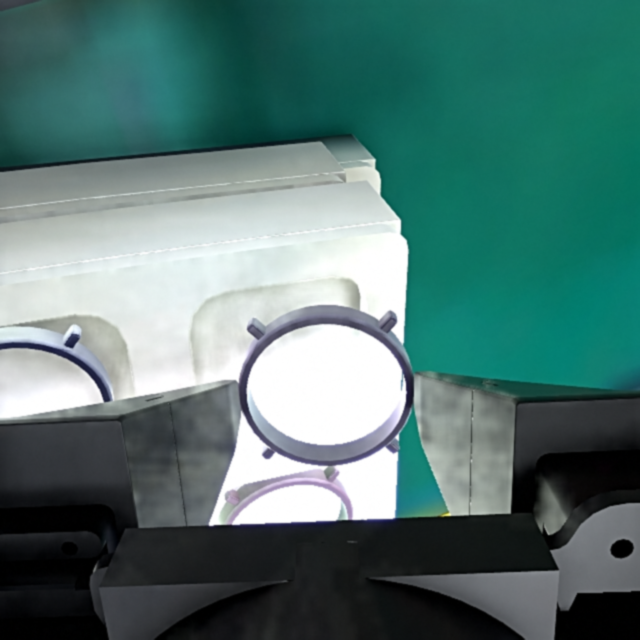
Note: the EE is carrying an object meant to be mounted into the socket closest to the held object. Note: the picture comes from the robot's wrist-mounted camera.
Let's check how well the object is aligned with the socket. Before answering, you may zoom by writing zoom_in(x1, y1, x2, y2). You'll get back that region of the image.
zoom_in(60, 190, 430, 560)
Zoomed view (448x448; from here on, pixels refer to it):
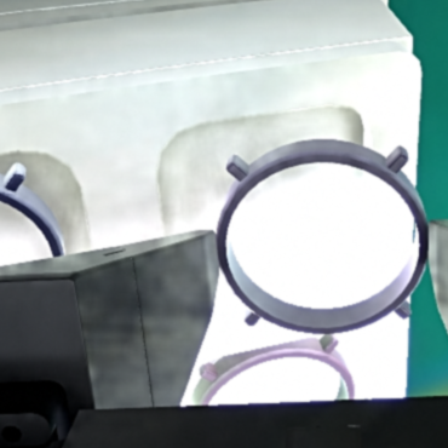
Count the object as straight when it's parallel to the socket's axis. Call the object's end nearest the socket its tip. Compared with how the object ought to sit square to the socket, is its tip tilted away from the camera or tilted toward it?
Away from the camera
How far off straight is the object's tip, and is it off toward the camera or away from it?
11°, away from the camera
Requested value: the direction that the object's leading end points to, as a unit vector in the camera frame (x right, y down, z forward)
[0.01, -0.43, 0.90]
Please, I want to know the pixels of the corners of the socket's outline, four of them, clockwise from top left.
(149,128), (375,96), (369,277), (172,316)
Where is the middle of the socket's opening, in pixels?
(270,211)
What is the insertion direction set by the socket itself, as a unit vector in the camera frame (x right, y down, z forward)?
[-0.28, -0.50, 0.82]
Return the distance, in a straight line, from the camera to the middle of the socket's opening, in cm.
19.5 cm
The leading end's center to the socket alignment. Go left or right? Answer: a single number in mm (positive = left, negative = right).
9
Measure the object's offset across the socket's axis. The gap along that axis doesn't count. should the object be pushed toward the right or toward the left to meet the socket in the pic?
toward the left
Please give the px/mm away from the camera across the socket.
3.4
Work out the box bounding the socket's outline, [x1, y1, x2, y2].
[149, 96, 375, 316]
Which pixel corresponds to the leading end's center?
(322,231)
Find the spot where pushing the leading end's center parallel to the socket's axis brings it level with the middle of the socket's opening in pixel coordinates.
(305,199)
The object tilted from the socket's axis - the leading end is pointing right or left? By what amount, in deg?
14° right
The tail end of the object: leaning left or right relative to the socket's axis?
Left
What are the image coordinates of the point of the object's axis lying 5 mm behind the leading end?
(322,243)
